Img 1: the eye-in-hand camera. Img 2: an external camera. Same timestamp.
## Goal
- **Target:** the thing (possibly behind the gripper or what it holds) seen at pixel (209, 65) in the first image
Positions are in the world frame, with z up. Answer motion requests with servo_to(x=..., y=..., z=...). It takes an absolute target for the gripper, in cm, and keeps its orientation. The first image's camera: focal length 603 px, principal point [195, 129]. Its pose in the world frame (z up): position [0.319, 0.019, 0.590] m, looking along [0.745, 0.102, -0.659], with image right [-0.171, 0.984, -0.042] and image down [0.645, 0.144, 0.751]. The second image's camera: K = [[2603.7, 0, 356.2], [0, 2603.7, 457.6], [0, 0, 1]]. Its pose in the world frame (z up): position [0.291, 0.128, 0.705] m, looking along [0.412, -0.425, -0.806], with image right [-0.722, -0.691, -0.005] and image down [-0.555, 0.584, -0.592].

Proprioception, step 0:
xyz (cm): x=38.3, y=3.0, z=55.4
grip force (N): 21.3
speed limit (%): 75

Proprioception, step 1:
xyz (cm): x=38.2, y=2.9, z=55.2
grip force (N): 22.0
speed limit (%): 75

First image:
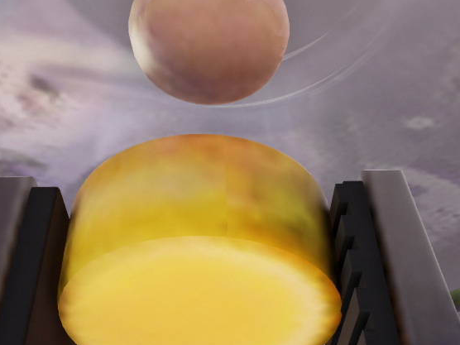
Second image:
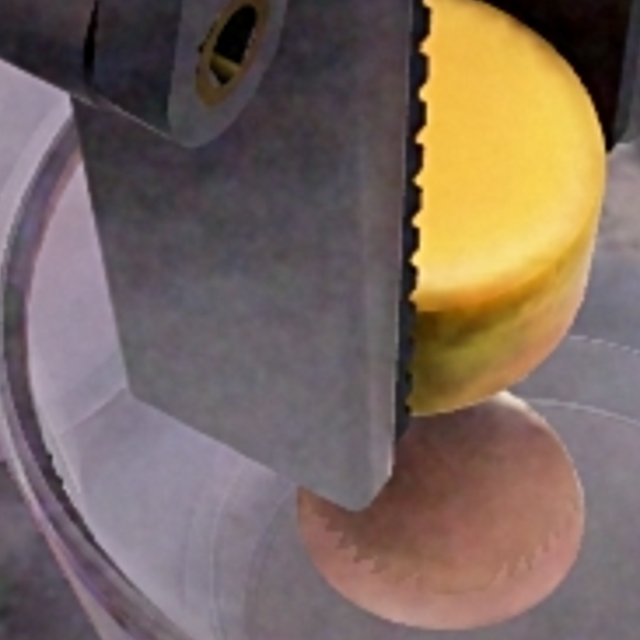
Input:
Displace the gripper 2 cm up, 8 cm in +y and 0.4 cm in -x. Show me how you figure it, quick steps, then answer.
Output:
Now at x=38.2, y=2.9, z=55.2
Move by x=-0.4, y=8.0, z=2.0
x: 38.2 - 0.4 = 37.8
y: 2.9 + 8.0 = 10.9
z: 55.2 + 2.0 = 57.2
Answer: servo_to(x=37.8, y=10.9, z=57.2)
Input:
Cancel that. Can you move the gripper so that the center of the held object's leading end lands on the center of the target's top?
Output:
servo_to(x=37.6, y=2.9, z=52.9)
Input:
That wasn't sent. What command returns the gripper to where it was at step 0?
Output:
servo_to(x=38.3, y=3.0, z=55.4)
